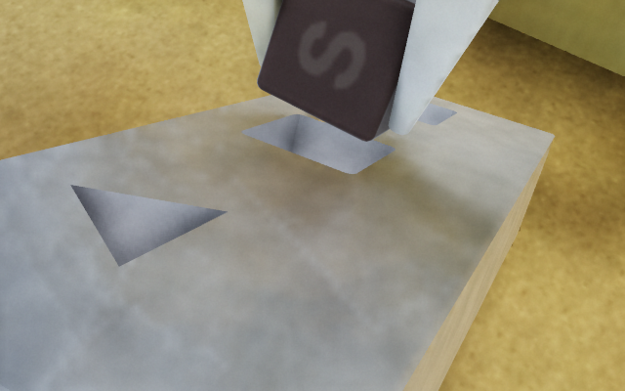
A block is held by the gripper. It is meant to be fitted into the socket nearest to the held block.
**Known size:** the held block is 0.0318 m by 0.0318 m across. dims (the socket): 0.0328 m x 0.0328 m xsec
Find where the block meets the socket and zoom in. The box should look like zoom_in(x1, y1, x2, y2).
zoom_in(220, 0, 530, 310)
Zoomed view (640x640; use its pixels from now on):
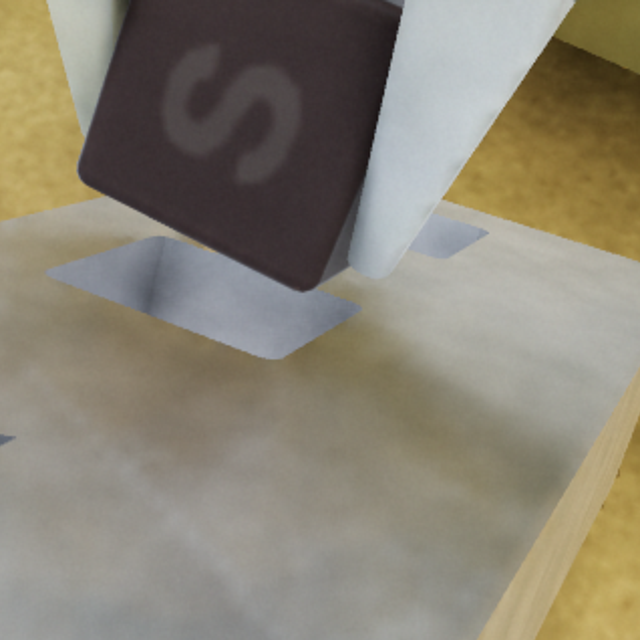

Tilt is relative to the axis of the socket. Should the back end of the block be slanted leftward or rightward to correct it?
It should be slanted leftward.

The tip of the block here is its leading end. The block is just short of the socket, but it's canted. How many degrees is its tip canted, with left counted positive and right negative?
+8°

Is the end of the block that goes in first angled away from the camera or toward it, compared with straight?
away

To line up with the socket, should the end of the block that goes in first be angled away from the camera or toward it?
toward

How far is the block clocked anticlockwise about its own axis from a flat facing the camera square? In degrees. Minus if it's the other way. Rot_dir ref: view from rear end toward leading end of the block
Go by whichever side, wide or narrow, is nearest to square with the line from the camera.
-17

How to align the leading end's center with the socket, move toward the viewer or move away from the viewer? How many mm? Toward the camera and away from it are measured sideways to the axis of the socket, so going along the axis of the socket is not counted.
6 mm away

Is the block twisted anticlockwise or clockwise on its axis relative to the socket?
Anticlockwise

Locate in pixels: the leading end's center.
(235, 218)

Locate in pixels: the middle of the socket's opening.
(210, 290)

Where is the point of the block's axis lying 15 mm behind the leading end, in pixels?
(279, 103)

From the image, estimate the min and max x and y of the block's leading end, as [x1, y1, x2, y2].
[66, 151, 383, 302]

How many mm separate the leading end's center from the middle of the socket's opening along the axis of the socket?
11 mm

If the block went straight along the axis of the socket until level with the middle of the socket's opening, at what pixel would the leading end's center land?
(214, 305)

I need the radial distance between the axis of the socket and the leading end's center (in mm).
6
